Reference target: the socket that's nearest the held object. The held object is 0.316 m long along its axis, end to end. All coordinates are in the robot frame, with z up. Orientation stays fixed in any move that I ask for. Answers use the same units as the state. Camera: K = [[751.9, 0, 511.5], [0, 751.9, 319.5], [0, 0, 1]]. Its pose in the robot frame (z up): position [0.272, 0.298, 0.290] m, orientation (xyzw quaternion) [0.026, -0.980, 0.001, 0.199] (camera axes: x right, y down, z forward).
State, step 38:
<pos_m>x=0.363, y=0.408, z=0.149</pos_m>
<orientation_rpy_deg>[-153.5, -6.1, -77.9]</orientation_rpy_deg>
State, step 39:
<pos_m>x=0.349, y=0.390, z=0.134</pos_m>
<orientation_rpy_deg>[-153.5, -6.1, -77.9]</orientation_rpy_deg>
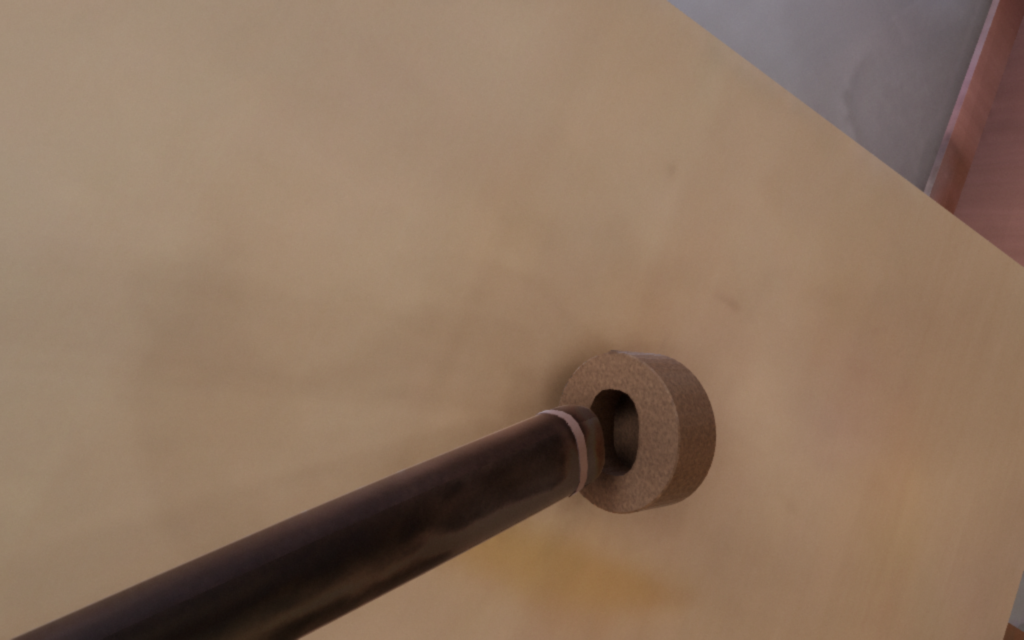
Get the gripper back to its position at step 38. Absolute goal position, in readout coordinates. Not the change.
x=0.363, y=0.408, z=0.149
